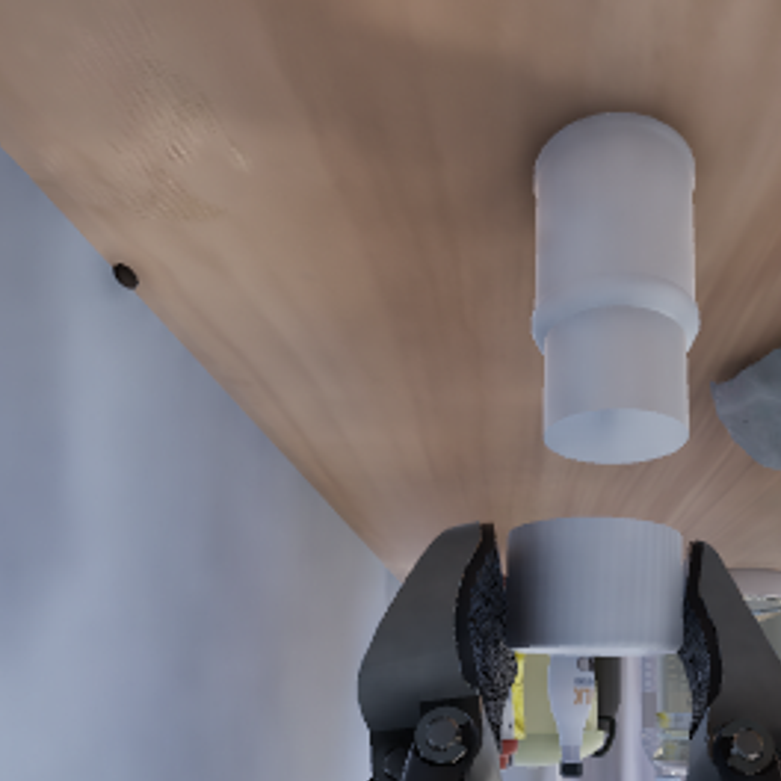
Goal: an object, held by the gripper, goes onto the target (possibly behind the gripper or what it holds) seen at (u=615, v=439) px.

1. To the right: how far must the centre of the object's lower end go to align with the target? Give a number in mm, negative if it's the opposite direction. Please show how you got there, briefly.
Leading end at (594, 537), target at (615, 439)
Gap along the axis ≈ 23.2 mm
Pushed straight on, it lands at (594, 434)
Its miss has a component of 21.5 px to the left
Scale that way ≈ 4.56 px/mm
Offset = 21.5 / 4.56 = 4.7 mm
Answer: 4.7
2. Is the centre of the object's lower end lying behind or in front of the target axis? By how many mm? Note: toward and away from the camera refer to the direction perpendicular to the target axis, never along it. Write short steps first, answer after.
Leading end at (594, 537), target at (615, 439)
Gap along the axis ≈ 23.2 mm
Pushed straight on, it lands at (594, 434)
Its miss has a component of 5.1 px toward the viewer
Scale that way ≈ 1.73 px/mm
Offset = 5.1 / 1.73 = 2.9 mm
Answer: 2.9 mm in front
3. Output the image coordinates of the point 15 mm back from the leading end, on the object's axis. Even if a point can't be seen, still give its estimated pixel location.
(593, 608)
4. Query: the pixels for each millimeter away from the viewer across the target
1.7
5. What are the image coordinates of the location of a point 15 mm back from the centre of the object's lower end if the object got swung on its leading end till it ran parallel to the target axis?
(594, 608)
